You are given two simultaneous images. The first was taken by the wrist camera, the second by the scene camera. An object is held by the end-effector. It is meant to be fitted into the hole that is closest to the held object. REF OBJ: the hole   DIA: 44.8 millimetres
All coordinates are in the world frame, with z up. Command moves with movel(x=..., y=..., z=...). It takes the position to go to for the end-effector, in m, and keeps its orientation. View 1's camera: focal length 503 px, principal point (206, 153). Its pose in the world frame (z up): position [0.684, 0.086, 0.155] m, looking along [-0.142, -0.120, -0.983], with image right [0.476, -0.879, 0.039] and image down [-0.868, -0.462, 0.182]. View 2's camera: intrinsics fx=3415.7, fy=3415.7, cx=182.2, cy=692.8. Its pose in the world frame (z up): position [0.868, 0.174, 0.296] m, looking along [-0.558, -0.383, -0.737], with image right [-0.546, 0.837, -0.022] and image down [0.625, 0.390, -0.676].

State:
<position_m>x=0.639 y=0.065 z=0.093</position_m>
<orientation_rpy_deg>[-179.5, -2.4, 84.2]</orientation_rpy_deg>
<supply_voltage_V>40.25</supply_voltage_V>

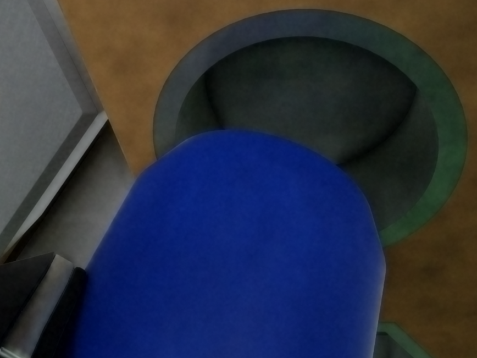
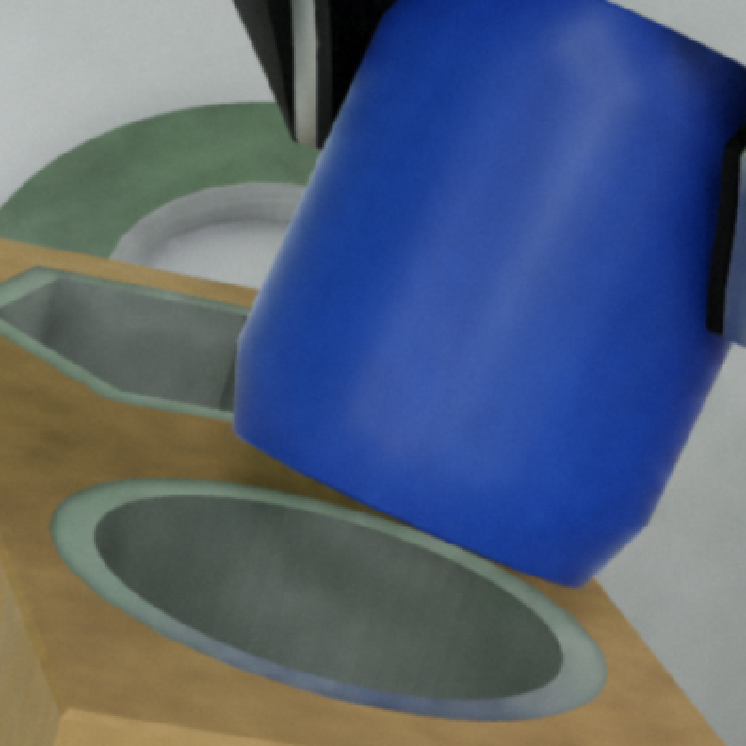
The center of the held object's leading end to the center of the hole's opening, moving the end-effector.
movel(x=0.649, y=0.063, z=0.089)
